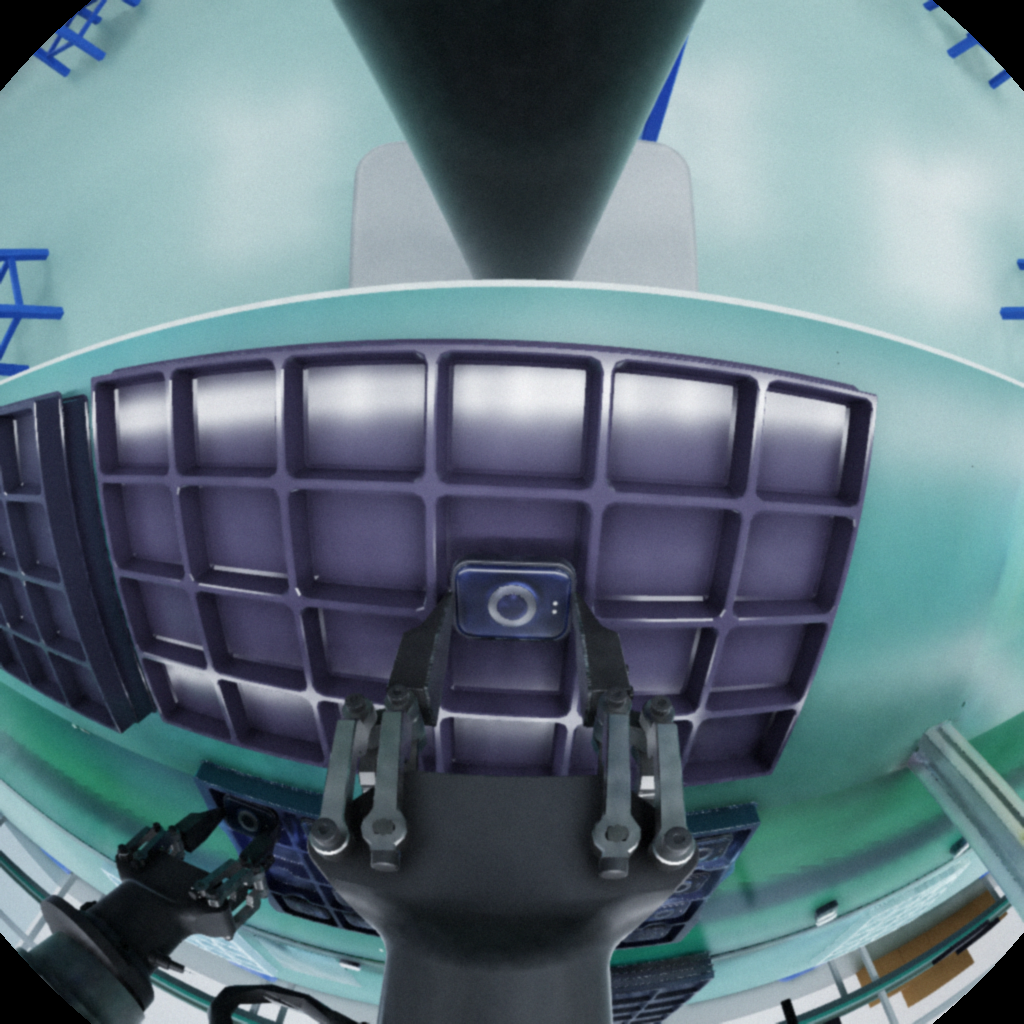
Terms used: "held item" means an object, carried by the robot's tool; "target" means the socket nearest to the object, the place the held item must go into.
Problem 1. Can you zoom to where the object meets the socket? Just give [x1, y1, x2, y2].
[380, 460, 640, 720]
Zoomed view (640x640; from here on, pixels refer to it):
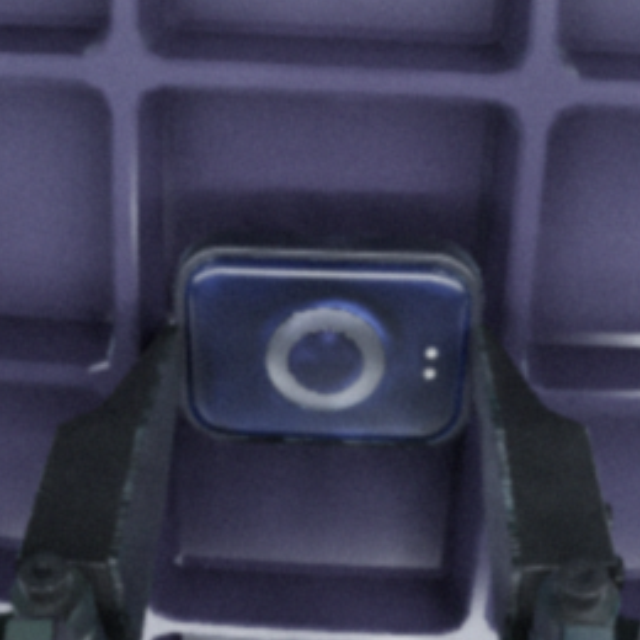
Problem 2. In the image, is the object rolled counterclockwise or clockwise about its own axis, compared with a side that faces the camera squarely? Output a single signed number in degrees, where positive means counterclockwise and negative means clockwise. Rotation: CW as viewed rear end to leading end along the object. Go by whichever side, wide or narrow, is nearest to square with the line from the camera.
2
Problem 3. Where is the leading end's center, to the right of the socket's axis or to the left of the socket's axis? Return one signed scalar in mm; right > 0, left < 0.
1.9
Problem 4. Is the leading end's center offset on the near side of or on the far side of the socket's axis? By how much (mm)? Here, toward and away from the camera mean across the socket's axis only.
12.1 mm to the far side
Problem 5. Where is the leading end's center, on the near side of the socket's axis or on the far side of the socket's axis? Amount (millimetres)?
12.1 mm to the far side
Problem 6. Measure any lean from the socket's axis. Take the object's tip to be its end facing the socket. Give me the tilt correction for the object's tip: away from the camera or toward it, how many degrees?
Away from the camera, 4°
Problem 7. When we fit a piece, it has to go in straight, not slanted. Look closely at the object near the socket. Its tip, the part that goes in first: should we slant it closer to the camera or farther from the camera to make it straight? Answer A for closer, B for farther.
B
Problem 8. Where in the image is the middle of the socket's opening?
[322, 246]
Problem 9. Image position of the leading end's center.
[327, 331]
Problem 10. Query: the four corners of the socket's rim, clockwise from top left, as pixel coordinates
[133, 83], [526, 102], [496, 393], [136, 374]
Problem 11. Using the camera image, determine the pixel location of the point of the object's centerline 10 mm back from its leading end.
[325, 360]
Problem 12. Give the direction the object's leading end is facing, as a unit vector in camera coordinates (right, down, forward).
[0.03, -0.32, 0.95]
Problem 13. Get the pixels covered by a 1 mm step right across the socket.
5.6
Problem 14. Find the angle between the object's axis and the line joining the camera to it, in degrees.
29
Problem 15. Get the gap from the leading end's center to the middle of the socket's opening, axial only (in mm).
9.5
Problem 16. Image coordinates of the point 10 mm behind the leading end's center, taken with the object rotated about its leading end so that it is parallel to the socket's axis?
[325, 357]
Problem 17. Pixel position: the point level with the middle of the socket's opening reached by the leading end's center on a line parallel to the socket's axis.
[328, 309]
